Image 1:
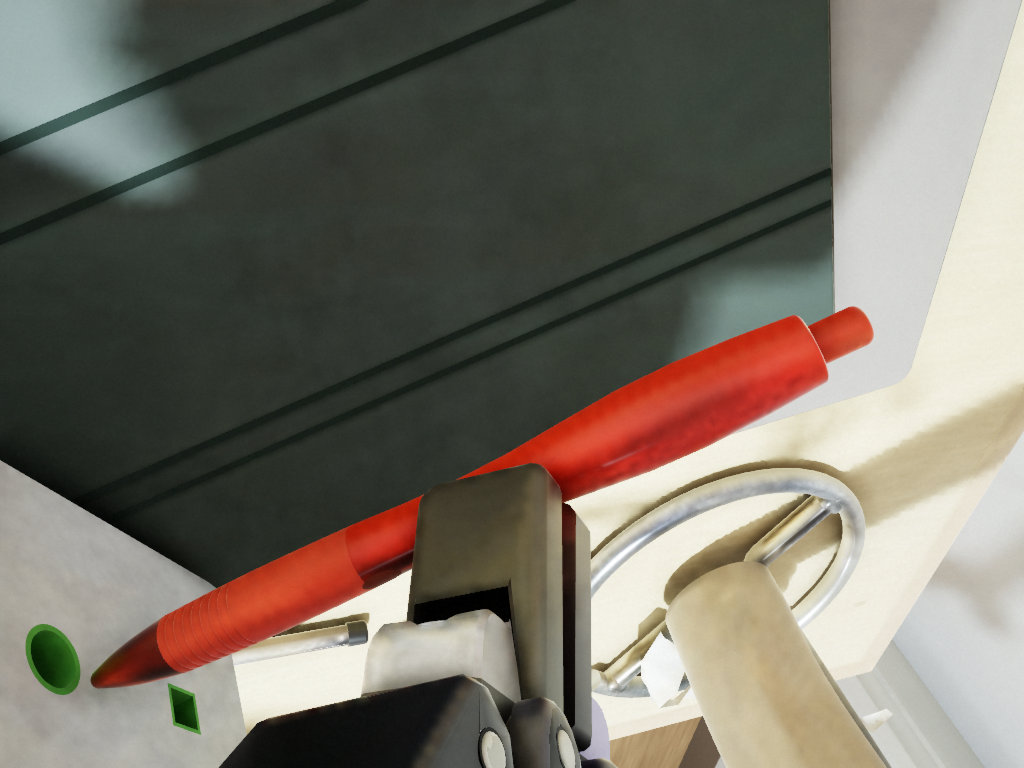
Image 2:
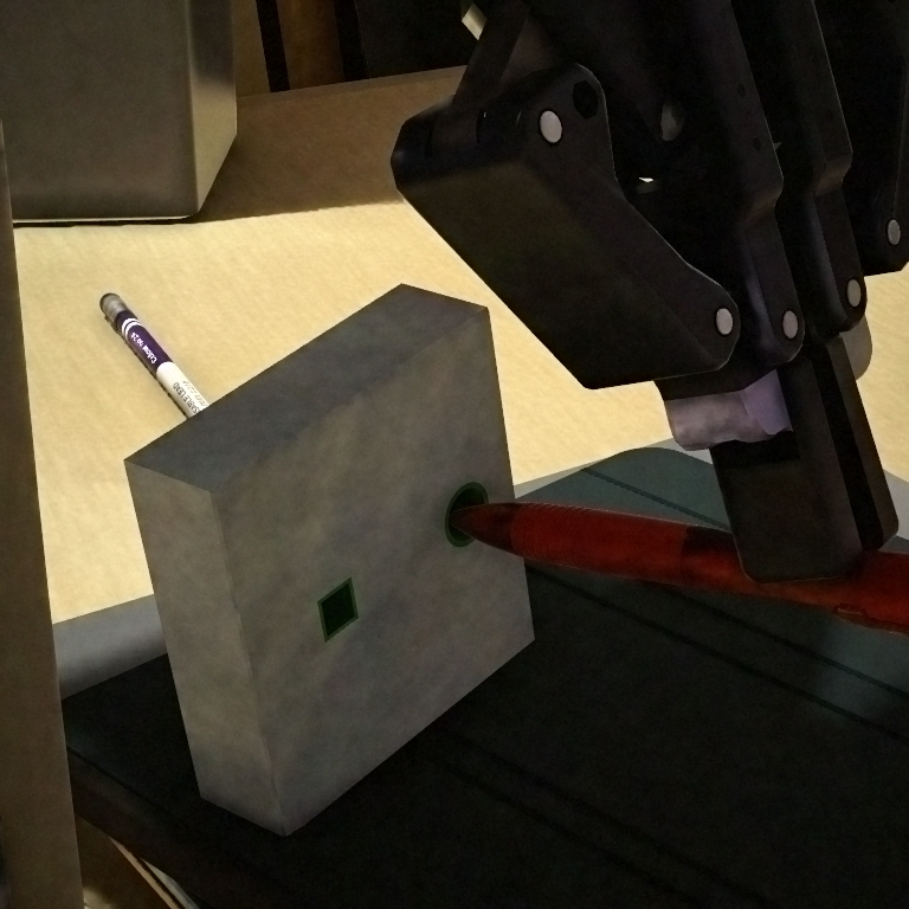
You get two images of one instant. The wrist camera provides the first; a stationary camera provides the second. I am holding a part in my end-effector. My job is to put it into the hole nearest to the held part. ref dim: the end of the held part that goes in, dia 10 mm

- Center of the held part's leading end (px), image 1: [95, 681]
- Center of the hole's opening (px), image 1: [53, 658]
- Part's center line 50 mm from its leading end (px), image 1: [333, 570]
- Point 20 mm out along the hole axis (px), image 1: [152, 605]
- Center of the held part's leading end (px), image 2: [453, 518]
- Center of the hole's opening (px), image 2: [466, 514]
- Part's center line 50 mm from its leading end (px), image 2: [669, 552]
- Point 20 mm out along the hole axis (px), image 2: [545, 542]
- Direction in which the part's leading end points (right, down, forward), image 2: [-0.78, -0.11, 0.61]
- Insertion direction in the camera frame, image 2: [-0.75, -0.25, 0.61]
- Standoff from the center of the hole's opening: 2.9 mm
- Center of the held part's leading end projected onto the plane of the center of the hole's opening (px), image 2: [442, 514]
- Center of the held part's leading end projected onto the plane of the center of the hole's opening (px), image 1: [81, 688]
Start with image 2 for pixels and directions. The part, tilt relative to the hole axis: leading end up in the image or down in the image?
Down
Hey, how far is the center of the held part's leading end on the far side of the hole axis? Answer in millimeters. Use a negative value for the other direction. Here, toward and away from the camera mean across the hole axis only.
-7.5
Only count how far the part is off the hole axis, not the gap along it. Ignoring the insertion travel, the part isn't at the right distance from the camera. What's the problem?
It's too close to the camera.
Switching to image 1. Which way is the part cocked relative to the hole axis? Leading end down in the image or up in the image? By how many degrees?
Up, 2.8°
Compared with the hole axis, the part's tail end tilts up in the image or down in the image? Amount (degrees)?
Down, 2.8°
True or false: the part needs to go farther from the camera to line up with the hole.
False
